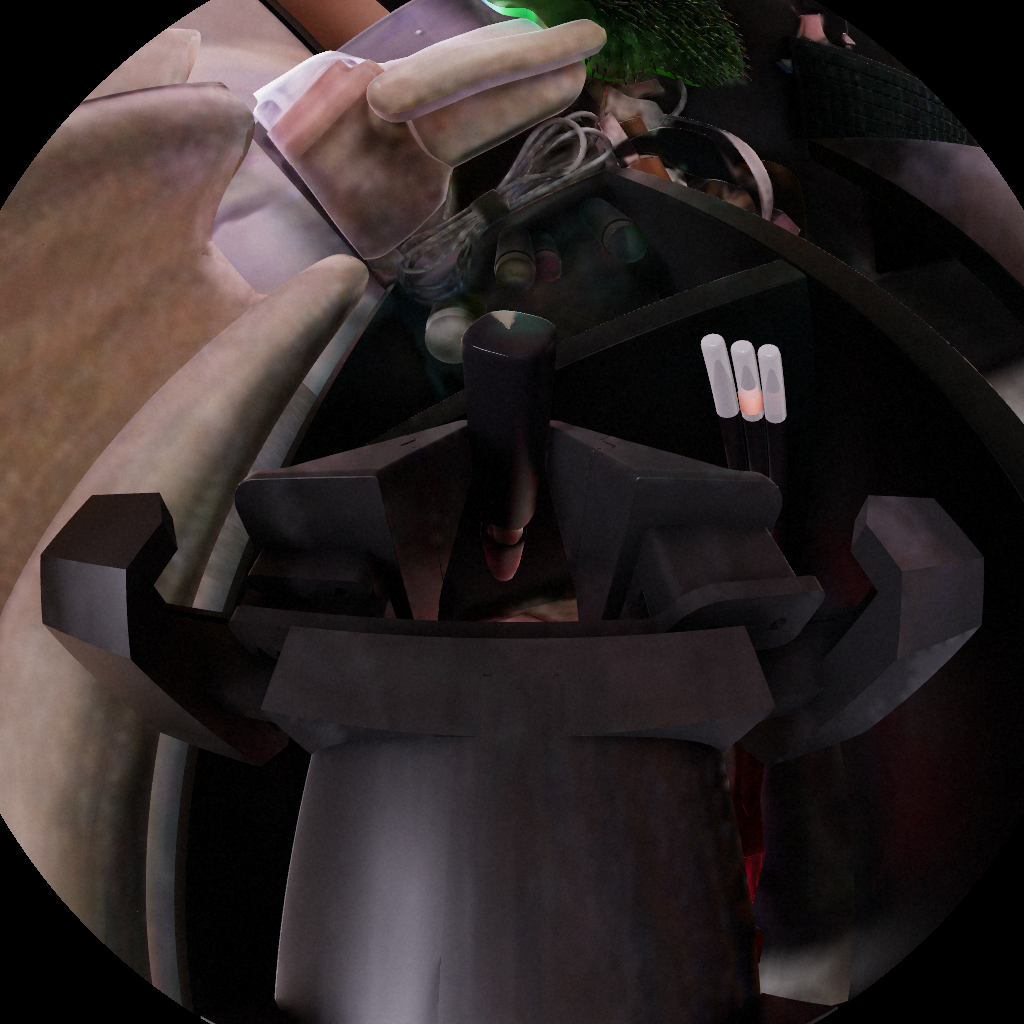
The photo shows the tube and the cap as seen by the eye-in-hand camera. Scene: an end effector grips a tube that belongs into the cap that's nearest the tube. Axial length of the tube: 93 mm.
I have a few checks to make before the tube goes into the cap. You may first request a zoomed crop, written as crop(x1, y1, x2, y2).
crop(450, 440, 580, 570)
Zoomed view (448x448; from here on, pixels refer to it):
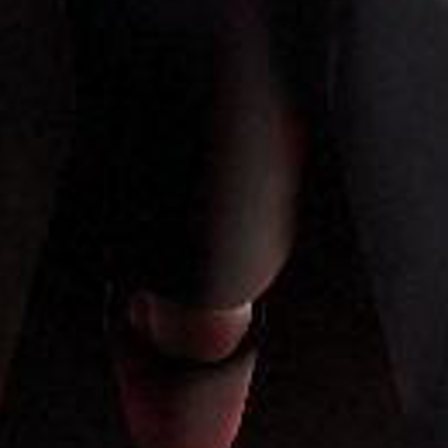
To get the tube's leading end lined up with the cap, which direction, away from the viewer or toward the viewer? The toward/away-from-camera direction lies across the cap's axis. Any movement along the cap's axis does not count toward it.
away
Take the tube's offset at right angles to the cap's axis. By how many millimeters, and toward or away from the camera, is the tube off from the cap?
3.1 mm toward the camera.
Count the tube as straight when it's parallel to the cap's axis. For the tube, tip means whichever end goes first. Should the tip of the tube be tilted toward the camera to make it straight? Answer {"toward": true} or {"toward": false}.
{"toward": true}
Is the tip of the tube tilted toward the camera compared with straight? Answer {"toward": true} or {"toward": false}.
{"toward": false}
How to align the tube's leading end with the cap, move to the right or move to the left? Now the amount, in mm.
left, 2.1 mm
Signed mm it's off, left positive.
-2.1 mm
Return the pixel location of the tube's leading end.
[201, 322]
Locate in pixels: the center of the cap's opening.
[183, 307]
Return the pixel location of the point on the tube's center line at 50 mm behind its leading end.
[200, 37]
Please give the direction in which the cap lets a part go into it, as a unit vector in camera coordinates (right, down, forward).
[-0.02, 0.62, 0.78]
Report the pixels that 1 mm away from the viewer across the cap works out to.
6.8
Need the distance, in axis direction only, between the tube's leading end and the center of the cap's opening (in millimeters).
1.3 mm
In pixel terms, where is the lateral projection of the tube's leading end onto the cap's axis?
[183, 301]
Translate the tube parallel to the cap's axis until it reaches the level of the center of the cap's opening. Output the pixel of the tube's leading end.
[201, 329]
